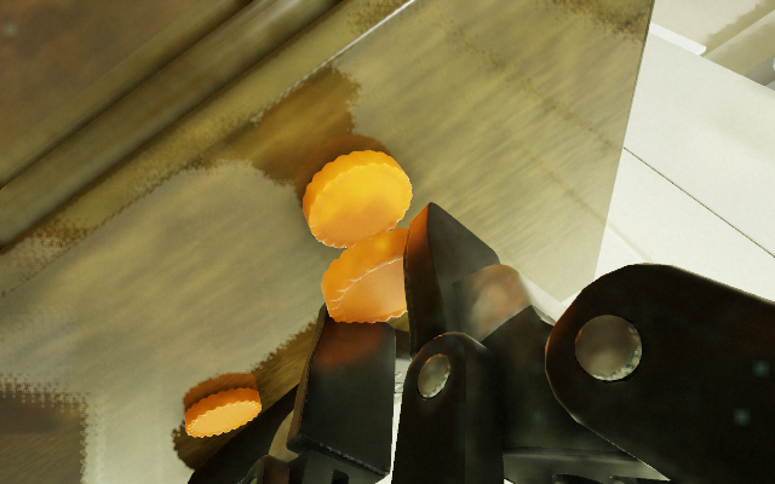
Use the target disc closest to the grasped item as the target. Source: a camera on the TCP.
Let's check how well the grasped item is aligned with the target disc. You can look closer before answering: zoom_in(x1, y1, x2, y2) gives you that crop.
zoom_in(240, 120, 500, 380)
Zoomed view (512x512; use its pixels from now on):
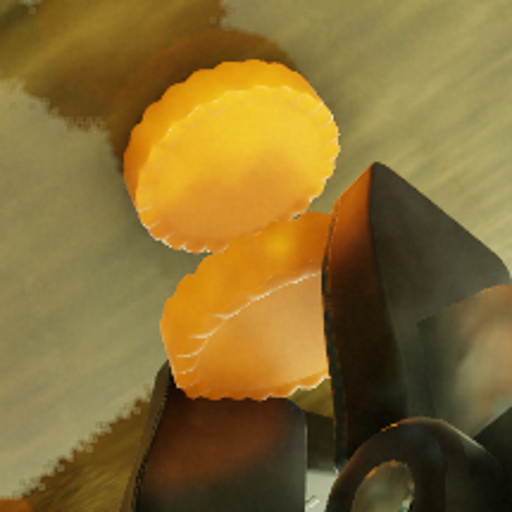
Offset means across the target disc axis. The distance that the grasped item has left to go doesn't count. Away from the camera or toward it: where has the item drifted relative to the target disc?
Toward it
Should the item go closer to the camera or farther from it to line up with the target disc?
Farther
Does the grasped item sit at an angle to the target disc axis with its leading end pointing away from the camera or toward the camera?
Toward
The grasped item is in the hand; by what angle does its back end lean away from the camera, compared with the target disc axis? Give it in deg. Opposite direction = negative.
4
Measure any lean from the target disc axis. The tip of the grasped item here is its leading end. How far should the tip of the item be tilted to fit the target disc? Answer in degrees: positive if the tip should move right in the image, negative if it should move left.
-5°
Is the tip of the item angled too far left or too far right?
Too far right
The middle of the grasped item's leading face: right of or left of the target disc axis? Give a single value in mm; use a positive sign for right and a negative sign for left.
-2
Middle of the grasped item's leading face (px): [285, 292]
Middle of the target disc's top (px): [242, 178]
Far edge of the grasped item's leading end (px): [313, 338]
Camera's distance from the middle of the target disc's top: 10.7 cm
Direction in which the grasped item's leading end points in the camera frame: [-0.35, -0.77, 0.53]
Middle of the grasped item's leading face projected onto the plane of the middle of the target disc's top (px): [219, 170]
